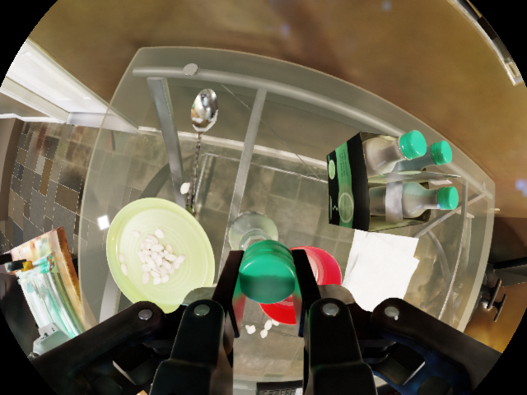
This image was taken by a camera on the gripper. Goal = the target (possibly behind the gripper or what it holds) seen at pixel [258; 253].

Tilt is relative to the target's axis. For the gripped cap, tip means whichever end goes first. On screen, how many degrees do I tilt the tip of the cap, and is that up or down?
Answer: 13°, down
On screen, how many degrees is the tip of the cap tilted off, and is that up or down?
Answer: 13°, up
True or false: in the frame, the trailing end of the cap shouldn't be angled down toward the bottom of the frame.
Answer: True
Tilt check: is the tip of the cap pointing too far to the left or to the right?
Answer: right
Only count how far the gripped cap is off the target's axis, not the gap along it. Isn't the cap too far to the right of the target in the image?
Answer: Yes
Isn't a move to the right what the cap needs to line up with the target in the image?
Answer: No
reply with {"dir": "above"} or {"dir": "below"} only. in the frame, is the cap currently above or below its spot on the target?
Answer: {"dir": "above"}
